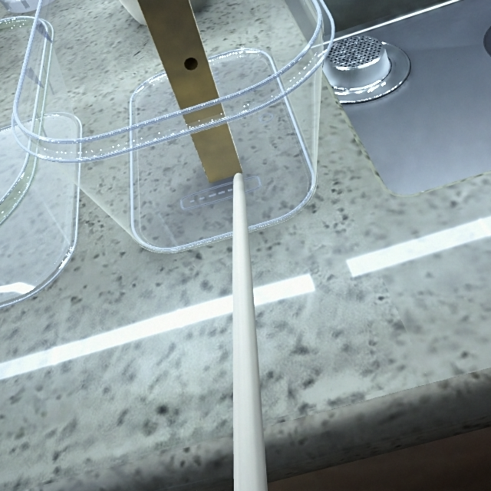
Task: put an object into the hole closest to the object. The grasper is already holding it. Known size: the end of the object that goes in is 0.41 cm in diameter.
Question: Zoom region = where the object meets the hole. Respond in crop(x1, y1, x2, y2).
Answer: crop(100, 20, 360, 280)
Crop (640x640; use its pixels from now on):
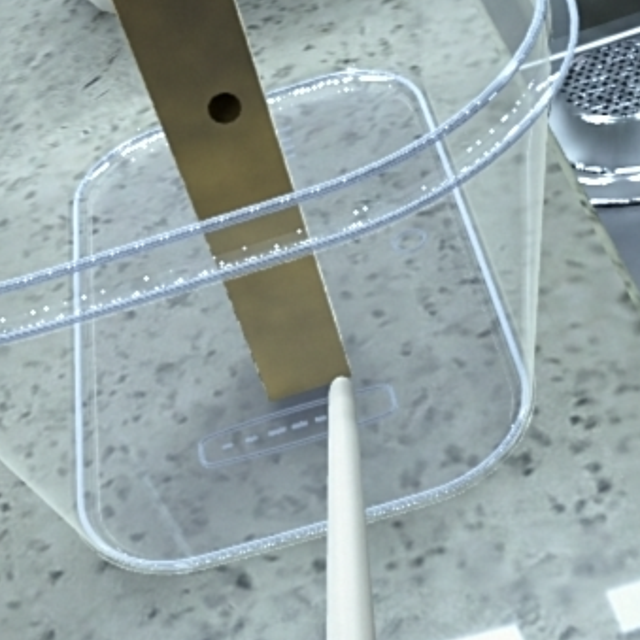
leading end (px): [341, 382]
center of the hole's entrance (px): [224, 108]
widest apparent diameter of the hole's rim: 34 px
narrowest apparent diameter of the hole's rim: 31 px
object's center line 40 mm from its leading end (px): [348, 567]
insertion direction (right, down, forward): [-0.20, -0.74, 0.65]
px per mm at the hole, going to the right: 5.9
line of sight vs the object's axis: 32°
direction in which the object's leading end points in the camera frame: [-0.03, -0.65, 0.76]
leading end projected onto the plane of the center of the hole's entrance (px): [275, 153]
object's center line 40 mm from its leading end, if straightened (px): [403, 596]
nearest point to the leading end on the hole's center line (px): [281, 338]
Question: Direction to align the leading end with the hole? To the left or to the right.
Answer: left
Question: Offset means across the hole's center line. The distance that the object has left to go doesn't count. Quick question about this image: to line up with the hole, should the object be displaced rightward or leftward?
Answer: It should be displaced leftward.
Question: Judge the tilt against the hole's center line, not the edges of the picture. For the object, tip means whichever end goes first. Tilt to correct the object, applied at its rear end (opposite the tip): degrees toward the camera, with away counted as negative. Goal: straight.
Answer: -10°
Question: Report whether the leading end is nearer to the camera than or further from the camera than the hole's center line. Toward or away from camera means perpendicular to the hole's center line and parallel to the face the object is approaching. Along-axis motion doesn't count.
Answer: further
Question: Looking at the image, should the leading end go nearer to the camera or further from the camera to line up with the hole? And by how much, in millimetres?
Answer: nearer, 11 mm
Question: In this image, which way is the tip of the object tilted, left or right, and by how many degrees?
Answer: Right, 8 degrees
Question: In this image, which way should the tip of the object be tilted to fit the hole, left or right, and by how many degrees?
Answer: Left, 8 degrees
